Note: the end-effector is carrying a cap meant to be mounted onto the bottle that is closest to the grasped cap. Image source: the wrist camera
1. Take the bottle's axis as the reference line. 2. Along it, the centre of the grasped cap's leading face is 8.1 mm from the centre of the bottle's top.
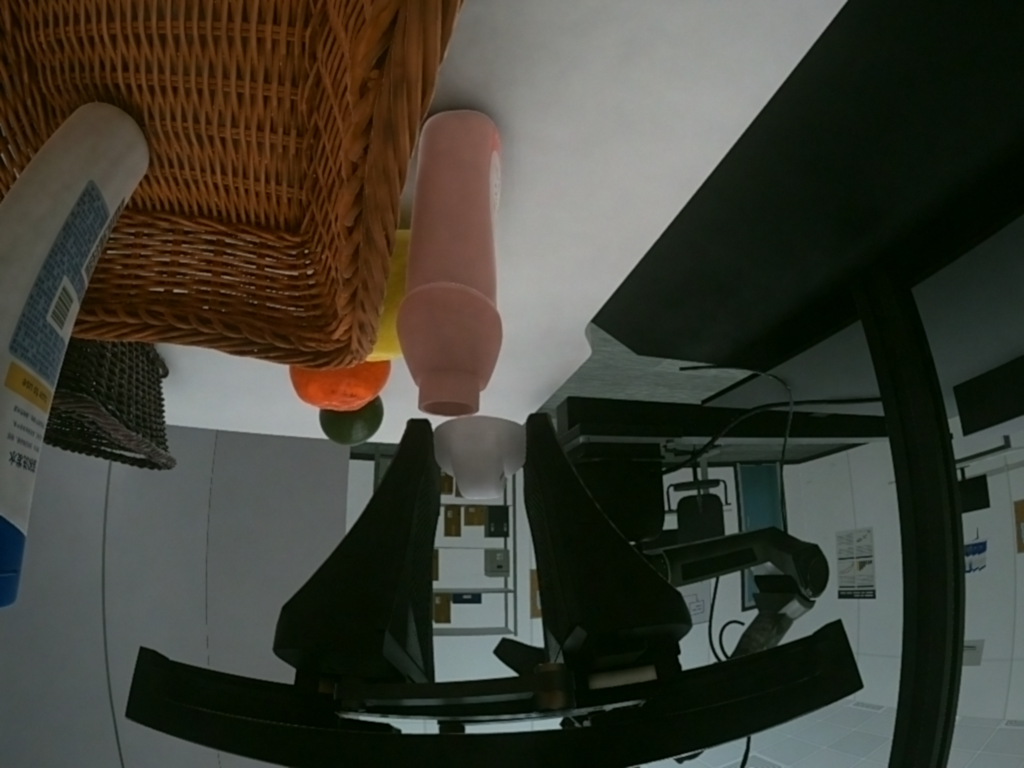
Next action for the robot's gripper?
Swing the cap's back end 9° away from the viewer, pivoting on its leading end. Move the cap 9.8 mm to the left and 3.1 mm away from the viewer. Then slide it straight on.

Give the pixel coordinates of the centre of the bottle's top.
x=448, y=409

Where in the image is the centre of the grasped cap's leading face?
x=480, y=433

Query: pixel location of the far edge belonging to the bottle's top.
x=449, y=417

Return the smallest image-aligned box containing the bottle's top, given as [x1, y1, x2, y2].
[417, 399, 479, 417]

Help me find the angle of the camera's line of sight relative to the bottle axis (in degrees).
74

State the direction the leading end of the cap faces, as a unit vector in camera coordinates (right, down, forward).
[-0.02, -0.88, 0.47]

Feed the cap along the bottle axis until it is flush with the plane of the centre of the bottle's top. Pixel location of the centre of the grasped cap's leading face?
x=481, y=407

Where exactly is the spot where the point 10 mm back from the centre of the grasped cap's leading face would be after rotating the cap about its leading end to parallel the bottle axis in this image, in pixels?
x=480, y=466
